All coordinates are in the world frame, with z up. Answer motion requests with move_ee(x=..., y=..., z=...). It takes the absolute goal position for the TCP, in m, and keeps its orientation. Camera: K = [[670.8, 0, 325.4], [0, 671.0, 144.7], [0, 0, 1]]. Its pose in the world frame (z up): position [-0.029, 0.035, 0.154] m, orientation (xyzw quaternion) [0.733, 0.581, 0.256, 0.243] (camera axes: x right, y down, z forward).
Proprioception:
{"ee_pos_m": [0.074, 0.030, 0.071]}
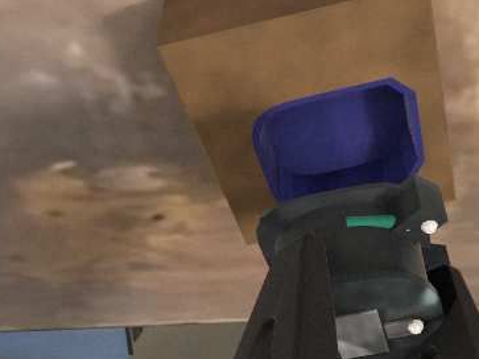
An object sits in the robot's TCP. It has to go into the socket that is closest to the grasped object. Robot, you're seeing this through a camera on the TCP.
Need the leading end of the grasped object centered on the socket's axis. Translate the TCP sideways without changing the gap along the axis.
move_ee(x=0.082, y=0.030, z=0.071)
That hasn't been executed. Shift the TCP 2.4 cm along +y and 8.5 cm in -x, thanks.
move_ee(x=-0.011, y=0.054, z=0.071)
